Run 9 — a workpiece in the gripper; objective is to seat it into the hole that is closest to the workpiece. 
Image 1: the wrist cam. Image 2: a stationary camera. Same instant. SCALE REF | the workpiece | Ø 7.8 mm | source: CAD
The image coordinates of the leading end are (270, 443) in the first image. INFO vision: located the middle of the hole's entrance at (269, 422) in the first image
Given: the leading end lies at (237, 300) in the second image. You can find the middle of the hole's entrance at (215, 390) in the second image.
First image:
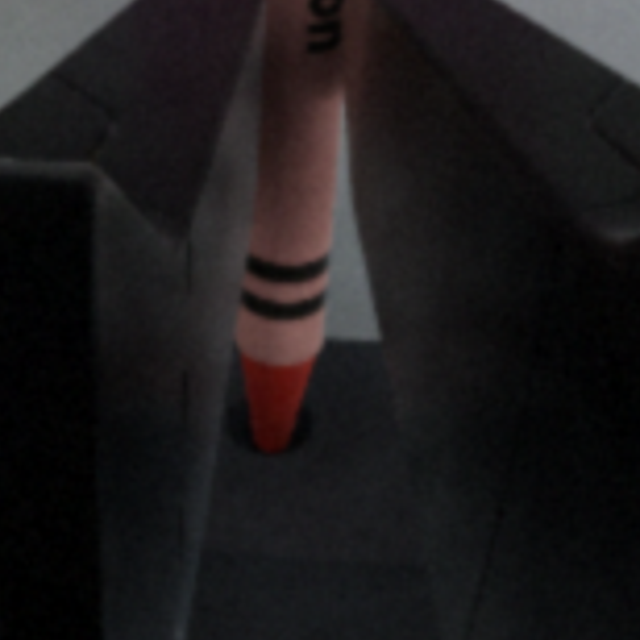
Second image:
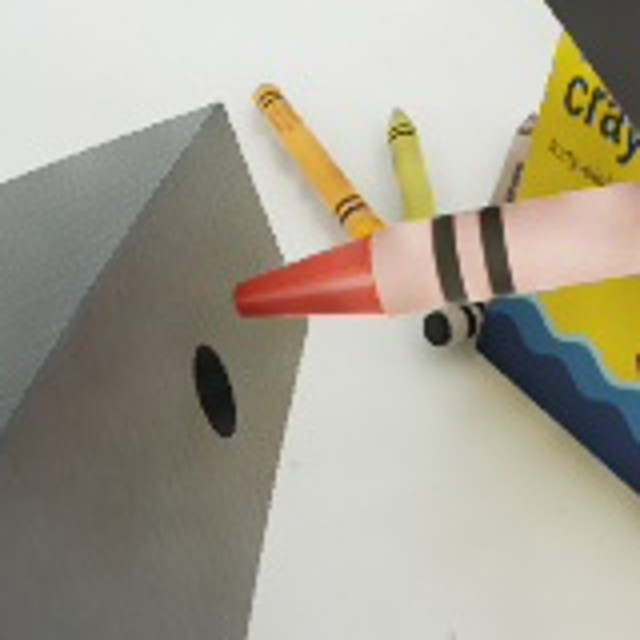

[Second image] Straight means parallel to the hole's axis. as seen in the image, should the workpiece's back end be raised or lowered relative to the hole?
it should be raised.
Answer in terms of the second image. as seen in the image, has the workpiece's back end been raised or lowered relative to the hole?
it's been lowered.
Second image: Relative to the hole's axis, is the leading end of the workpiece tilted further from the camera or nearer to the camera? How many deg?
Nearer, 1°
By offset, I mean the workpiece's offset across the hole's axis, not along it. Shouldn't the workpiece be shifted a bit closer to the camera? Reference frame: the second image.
No
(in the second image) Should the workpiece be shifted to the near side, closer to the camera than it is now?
No
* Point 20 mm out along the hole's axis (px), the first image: (273, 281)
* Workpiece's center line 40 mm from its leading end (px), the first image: (296, 83)
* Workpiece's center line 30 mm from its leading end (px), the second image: (573, 237)
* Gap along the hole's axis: 6.2 mm
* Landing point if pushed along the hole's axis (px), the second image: (176, 319)
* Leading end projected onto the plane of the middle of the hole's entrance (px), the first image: (269, 483)
